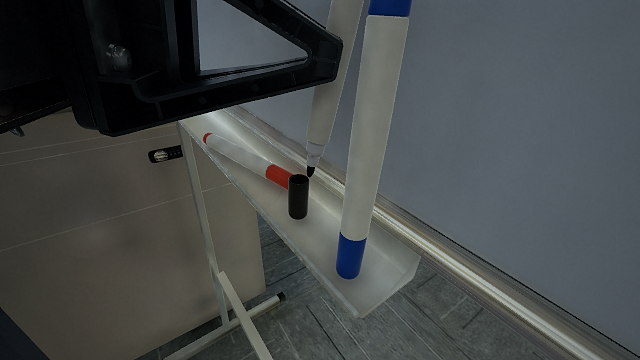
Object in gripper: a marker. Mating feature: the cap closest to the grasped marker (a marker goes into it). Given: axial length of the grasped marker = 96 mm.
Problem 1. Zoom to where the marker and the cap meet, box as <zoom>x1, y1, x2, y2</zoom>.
<zoom>260, 120, 360, 220</zoom>
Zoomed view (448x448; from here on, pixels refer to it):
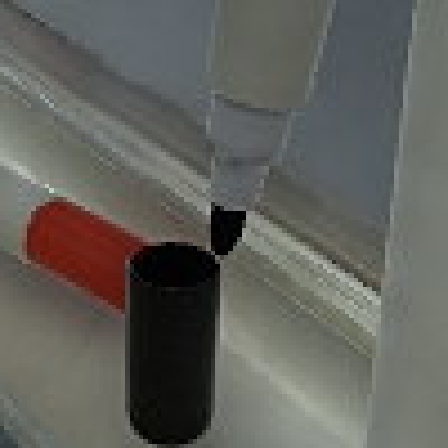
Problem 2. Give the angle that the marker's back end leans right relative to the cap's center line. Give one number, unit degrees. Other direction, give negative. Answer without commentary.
9.7
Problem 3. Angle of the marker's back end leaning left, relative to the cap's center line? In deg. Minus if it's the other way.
-9.7
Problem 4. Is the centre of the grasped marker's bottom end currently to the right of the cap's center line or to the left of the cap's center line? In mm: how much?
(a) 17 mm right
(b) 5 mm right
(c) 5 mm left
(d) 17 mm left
b
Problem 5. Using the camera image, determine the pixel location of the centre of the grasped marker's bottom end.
(219, 255)
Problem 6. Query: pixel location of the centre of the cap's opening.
(173, 265)
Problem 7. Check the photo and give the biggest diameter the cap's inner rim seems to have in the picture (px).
80
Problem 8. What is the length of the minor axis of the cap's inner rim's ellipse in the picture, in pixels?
42
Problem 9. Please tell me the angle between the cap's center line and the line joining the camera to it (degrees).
58.4
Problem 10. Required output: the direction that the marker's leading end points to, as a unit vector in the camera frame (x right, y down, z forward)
[-0.20, 0.84, 0.51]
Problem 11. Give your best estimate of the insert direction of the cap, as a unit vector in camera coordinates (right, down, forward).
[-0.04, 0.85, 0.52]
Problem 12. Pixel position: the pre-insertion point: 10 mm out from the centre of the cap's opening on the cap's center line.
(173, 186)
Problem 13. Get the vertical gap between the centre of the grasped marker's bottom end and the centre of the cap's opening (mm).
3
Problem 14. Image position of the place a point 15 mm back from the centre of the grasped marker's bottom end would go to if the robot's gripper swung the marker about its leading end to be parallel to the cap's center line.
(222, 129)
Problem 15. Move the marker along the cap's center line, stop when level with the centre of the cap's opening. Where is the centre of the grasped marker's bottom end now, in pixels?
(219, 281)
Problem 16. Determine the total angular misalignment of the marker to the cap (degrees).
9.7
